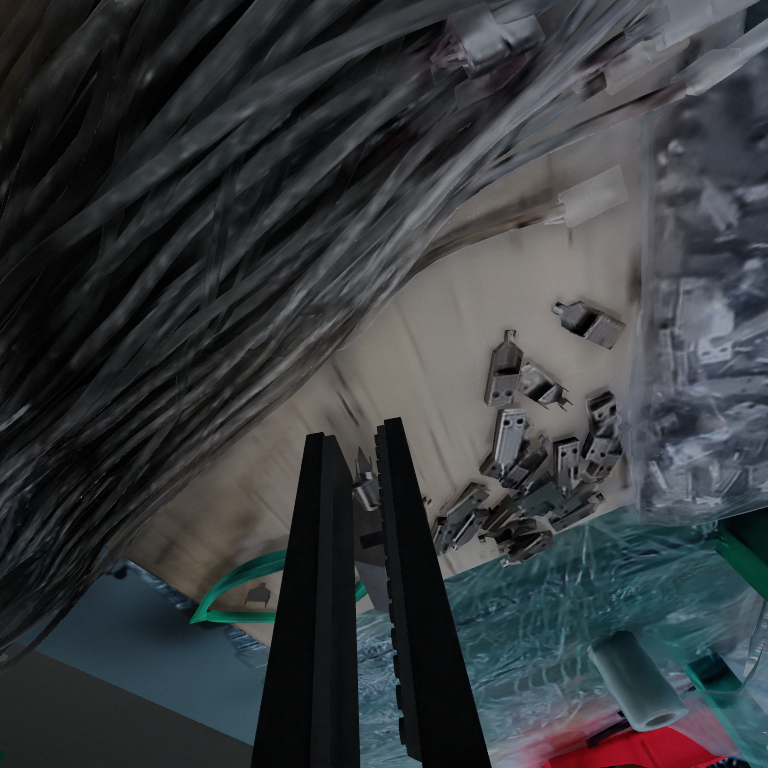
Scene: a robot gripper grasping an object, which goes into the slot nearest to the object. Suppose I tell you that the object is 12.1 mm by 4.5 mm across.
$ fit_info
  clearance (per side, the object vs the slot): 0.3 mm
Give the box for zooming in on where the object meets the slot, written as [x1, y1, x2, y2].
[300, 360, 550, 610]
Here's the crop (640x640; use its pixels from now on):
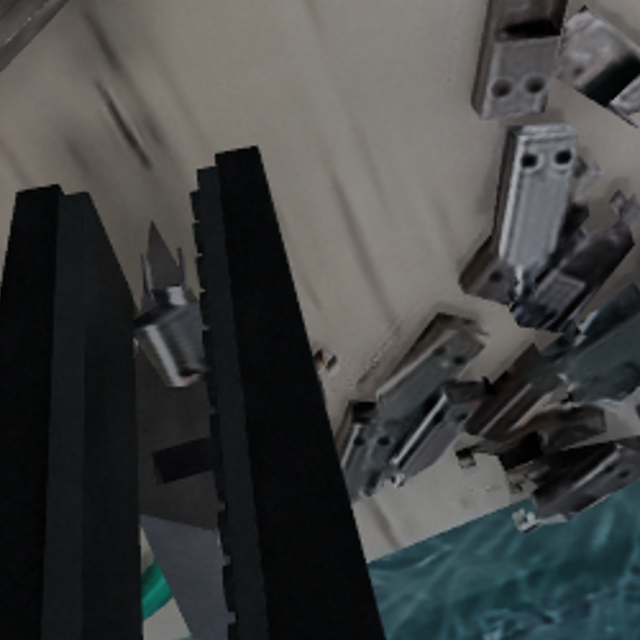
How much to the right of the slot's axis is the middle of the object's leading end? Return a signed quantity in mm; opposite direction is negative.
5
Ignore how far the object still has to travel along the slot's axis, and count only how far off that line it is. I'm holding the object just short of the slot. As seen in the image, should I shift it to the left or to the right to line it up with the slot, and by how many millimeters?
To the left, 5 mm
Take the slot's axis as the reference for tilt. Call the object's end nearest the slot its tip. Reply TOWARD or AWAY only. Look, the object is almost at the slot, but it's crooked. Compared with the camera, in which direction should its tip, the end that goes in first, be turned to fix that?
TOWARD
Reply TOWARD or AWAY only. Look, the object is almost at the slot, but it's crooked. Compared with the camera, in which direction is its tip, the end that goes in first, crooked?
AWAY
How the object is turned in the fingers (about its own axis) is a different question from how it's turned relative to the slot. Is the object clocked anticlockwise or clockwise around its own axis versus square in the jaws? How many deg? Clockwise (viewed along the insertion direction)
Anticlockwise, 1°
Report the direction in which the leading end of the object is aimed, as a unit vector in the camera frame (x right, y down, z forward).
[0.14, 0.54, 0.83]
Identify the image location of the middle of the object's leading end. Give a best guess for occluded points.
(209, 364)
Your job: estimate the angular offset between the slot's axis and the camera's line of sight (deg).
34°
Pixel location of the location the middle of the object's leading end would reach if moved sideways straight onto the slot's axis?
(180, 405)
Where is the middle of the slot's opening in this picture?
(198, 455)
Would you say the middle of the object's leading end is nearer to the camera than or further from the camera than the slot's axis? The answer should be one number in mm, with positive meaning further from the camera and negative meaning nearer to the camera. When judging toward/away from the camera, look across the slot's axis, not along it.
5
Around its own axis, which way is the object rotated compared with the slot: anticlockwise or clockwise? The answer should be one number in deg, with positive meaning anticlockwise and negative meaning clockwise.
-6
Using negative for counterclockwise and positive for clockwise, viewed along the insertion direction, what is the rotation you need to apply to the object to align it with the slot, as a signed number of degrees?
-6°
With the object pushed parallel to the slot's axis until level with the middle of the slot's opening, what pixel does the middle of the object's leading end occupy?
(225, 414)
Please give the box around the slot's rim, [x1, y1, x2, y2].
[151, 426, 247, 486]
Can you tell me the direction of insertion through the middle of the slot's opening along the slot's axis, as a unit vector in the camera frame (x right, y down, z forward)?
[0.20, 0.79, 0.58]
